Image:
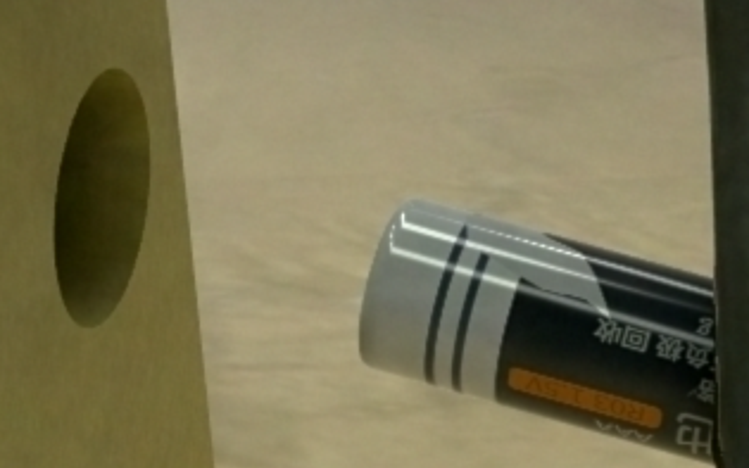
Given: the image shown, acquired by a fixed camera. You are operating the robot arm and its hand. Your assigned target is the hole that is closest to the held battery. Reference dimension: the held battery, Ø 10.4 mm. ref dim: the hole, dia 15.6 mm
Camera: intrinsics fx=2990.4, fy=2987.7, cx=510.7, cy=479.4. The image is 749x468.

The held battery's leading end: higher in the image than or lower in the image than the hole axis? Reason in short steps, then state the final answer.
Leading end at [382, 279], hole at [103, 198]
Gap along the axis ≈ 17.4 mm
Pushed straight in, it lands at [105, 243]
Its miss has a component of 43.9 px toward the bottom of the picture
Scale that way ≈ 16.76 px/mm
Offset = 43.9 / 16.76 = 2.6 mm
Answer: lower
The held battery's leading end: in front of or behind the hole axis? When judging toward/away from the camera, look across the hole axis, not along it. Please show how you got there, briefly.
Leading end at [382, 279], hole at [103, 198]
Gap along the axis ≈ 17.4 mm
Pushed straight in, it lands at [105, 243]
Its miss has a component of 7.1 px away from the viewer
Scale that way ≈ 5.91 px/mm
Offset = 7.1 / 5.91 = 1.2 mm
Answer: behind
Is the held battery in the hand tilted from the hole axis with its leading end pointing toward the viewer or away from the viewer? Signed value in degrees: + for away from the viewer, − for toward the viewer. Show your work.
If it were straight, the held battery would be seen about 75° from end-on
It's seen about 77° from end-on
Its rear end leans 77 - 75 = 2° away from the viewer, so its leading end points toward the viewer
Answer: -2
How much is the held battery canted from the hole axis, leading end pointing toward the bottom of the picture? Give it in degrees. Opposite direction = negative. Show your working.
Leading end at [382, 279]
10 mm back along its center line: [544, 325]
If it were straight, that would be at [548, 301]
The difference has a component of 23.6 px toward the bottom of the picture
At about 17.21 px/mm, that's 23.6 / 17.21 = 1.4 mm
Its rear end leans asin(1.4 / 10) = 8° that way, so its leading end points toward the top of the picture
Answer: -8
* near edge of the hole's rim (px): [55, 191]
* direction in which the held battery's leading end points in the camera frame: [-0.95, -0.27, 0.16]
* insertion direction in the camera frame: [-0.97, -0.14, 0.21]
